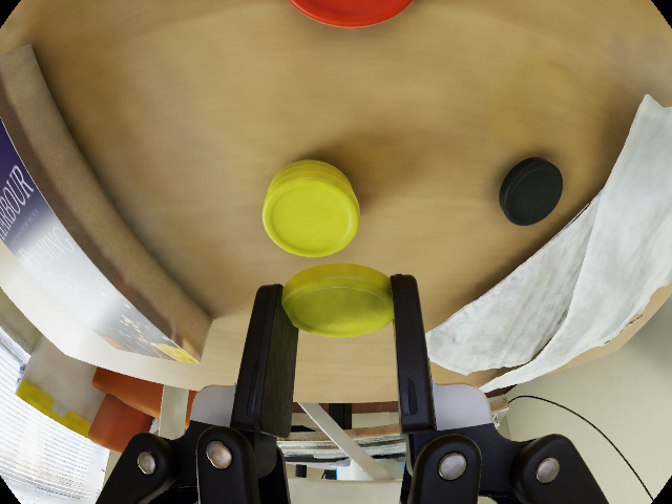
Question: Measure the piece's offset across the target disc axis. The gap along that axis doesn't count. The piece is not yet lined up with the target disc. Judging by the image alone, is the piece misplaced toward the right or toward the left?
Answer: Toward the right

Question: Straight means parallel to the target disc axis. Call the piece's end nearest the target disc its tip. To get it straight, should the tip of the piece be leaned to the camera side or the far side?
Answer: Lean it 7° to the far side.

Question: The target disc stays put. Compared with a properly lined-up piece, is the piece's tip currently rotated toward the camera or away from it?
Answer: The tip is rotated 7° toward the camera.

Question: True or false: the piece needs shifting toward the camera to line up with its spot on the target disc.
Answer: True

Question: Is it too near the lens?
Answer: No
